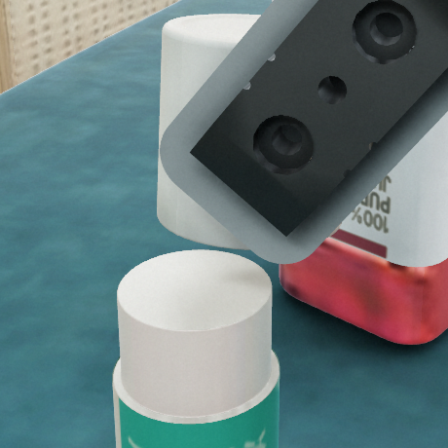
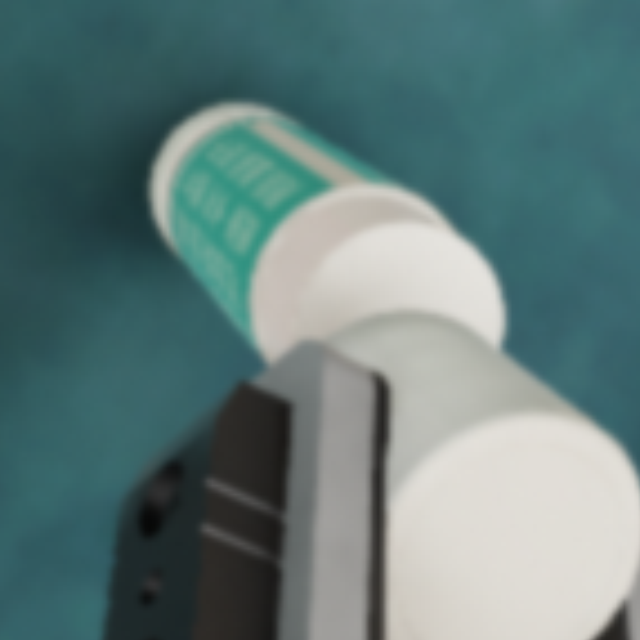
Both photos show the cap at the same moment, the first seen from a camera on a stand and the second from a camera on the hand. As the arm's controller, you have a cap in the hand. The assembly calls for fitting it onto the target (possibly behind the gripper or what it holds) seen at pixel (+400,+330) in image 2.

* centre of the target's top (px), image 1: [195, 286]
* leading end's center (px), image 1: [250, 215]
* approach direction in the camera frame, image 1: [-0.02, 0.94, 0.35]
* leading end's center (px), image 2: [391, 438]
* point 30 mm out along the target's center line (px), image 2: [506, 419]
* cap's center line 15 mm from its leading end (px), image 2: [457, 504]
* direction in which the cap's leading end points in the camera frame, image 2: [-0.42, -0.42, 0.81]
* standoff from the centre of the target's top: 12.4 mm
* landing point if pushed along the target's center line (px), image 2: [355, 400]
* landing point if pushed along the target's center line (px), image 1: [250, 294]
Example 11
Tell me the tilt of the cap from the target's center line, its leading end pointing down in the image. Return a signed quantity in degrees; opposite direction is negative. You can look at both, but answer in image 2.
-5
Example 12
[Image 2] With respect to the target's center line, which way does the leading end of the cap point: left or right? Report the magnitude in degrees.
5° left
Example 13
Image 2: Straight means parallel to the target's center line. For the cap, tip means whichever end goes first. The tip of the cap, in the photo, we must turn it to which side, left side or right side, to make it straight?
right
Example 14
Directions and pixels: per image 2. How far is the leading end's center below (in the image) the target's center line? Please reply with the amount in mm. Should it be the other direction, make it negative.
6.7
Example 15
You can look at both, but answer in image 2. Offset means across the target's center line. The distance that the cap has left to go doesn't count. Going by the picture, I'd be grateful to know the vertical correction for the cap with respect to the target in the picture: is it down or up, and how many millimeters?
Up, 6.7 mm
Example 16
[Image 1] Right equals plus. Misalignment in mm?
7.8 mm
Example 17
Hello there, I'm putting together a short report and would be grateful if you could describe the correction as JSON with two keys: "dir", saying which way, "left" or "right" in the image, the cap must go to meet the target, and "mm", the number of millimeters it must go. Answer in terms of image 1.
{"dir": "left", "mm": 7.8}
